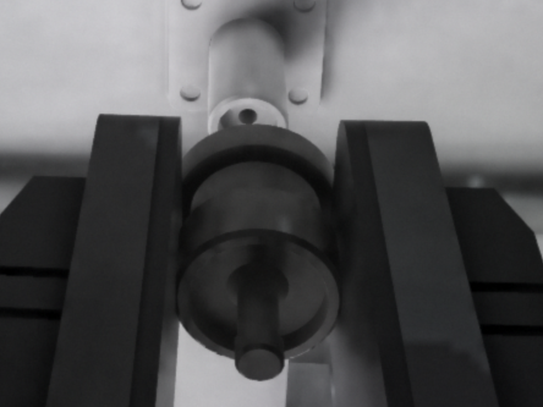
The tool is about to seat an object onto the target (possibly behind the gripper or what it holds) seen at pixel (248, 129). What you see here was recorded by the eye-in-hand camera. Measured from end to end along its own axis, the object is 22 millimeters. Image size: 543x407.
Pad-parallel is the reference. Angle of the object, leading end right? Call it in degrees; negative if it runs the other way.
0
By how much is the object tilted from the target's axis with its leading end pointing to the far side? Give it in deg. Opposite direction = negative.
4
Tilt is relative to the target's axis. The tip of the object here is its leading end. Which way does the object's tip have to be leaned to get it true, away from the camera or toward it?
Toward
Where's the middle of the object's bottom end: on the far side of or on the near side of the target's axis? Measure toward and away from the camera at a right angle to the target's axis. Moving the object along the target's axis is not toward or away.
near side
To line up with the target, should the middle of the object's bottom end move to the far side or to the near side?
far side
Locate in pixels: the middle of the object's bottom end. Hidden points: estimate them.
(254, 190)
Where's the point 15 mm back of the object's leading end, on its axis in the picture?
(257, 301)
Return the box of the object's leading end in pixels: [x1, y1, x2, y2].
[173, 120, 337, 255]
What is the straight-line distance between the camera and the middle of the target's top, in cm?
12.9 cm
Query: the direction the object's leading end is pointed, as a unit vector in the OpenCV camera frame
[0.08, -0.44, 0.89]
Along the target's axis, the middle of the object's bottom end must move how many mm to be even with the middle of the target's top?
15.0 mm
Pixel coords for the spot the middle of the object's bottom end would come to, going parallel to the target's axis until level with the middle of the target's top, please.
(251, 94)
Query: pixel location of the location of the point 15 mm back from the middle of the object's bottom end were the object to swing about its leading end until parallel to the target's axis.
(258, 310)
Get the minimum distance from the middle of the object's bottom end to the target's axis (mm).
4.3
